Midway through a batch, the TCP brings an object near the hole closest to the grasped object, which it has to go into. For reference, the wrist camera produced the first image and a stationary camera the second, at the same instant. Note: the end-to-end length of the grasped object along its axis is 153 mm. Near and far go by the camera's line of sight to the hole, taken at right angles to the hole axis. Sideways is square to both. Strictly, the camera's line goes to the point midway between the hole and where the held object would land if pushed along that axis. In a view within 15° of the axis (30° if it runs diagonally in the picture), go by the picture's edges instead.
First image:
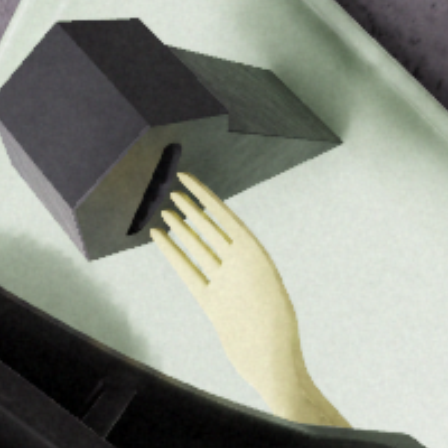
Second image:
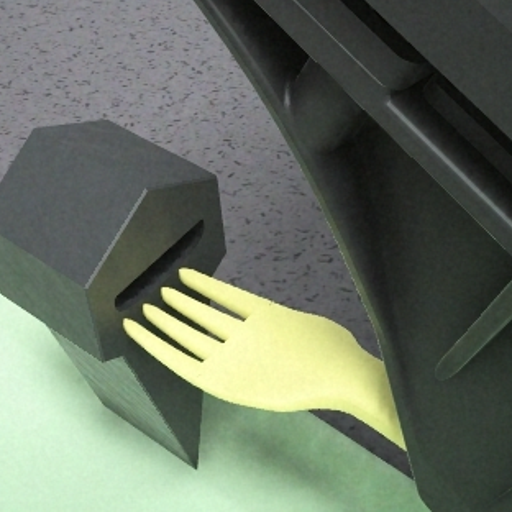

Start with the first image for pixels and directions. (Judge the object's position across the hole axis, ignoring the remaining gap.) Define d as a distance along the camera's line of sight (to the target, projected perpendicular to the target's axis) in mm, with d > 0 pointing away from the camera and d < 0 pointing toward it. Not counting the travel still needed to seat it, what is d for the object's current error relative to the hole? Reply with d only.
6.7
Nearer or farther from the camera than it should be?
farther
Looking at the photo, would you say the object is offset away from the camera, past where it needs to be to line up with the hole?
Yes
